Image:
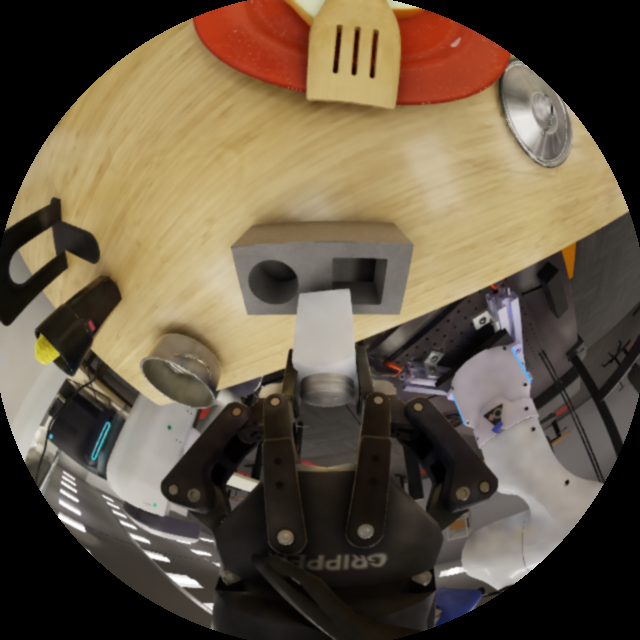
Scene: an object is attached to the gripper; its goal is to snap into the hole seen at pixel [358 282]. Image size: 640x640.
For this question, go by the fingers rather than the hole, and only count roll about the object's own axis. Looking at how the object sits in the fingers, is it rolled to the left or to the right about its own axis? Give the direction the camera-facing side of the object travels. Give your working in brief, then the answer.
Across its leading end, its midline runs from (304, 310) to (351, 305)
Square in the fingers, that would run from (303, 308) to (351, 307)
So it's rolled about 7° to the left
Answer: Left
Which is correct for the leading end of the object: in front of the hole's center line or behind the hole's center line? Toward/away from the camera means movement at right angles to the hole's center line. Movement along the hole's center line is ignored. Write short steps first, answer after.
Leading end at (327, 307), hole at (358, 282)
Gap along the axis ≈ 9.4 mm
Pushed straight in, it lands at (327, 300)
Its miss has a component of 14.7 px away from the viewer
Scale that way ≈ 1.16 px/mm
Offset = 14.7 / 1.16 = 12.7 mm
Answer: Behind
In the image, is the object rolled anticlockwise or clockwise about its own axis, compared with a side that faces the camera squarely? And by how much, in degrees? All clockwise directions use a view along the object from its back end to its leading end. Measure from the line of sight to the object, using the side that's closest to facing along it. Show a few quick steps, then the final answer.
Across its leading end, its midline runs from (304, 310) to (351, 305)
Square to the camera, that would run from (303, 307) to (351, 307)
So it's rolled about 8° anticlockwise
Answer: 8 degrees anticlockwise
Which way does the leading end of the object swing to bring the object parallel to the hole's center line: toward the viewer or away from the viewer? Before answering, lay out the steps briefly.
Leading end at (327, 307)
50 mm back along its center line: (327, 372)
If it were straight, that would be at (327, 362)
The difference has a component of 11.0 px away from the viewer
At about 1.1 px/mm, that's 11.0 / 1.1 = 10.0 mm
Its back end leans asin(10.0 / 50) = 12° that way, so its leading end points toward the viewer
Answer: Away
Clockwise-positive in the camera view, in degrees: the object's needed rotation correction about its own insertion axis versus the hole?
8°
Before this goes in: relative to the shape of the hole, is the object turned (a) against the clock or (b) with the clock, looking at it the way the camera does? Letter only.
a
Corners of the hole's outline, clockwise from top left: (332, 257), (387, 258), (381, 304), (332, 304)
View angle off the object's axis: 48 degrees
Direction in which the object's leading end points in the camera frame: [0.02, -0.78, 0.63]
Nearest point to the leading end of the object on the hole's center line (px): (360, 289)
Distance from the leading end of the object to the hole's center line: 26.8 mm
